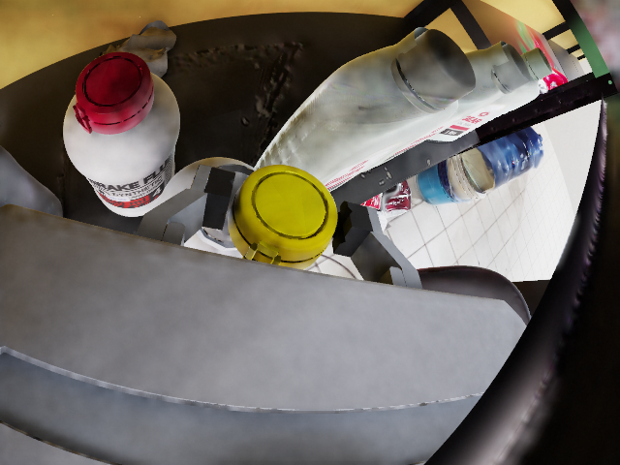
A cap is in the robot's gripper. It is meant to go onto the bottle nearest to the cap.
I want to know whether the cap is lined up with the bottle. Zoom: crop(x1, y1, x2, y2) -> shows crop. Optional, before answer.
crop(200, 110, 400, 310)
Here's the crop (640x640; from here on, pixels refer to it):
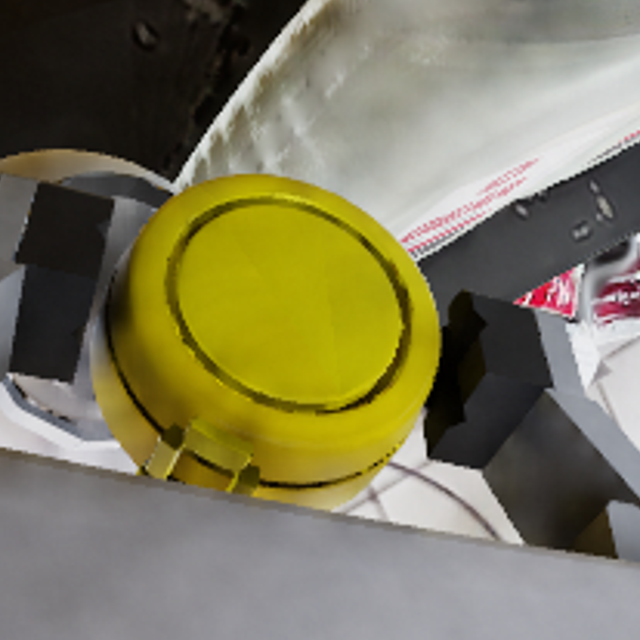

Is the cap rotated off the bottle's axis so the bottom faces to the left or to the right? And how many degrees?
3 deg right

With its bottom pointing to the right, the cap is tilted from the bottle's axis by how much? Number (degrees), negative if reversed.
3

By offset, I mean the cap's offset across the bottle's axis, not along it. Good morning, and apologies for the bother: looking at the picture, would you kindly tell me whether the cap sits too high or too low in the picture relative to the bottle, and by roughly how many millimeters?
Too low, by 12.9 mm

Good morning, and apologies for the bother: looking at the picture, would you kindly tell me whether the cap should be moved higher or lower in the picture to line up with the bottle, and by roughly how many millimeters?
Higher, by 12.9 mm

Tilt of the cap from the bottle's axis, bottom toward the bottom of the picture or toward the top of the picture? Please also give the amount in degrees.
20 deg down

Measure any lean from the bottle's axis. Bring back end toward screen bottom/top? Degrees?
Toward screen bottom, 20°

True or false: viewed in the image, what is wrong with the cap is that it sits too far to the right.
True

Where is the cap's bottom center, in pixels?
[247, 378]

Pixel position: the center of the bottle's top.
[115, 297]

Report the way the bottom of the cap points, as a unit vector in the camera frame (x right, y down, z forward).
[-0.36, 0.48, 0.80]

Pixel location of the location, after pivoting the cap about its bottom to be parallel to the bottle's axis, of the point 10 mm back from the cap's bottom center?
[275, 365]

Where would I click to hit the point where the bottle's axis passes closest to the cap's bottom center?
[138, 272]

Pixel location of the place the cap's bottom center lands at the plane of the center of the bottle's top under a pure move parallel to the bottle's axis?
[214, 393]
